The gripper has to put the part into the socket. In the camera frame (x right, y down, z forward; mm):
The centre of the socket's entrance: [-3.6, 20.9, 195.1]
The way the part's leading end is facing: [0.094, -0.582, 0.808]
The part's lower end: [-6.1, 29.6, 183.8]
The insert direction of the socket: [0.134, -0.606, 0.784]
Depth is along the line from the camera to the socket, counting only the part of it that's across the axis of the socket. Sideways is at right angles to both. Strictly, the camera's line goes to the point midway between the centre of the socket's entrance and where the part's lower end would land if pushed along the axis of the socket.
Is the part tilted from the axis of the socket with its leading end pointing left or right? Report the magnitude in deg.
left, 2 deg
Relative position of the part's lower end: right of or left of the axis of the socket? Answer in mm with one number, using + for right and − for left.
-0.6
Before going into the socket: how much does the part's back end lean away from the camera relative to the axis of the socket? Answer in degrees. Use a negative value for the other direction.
-2
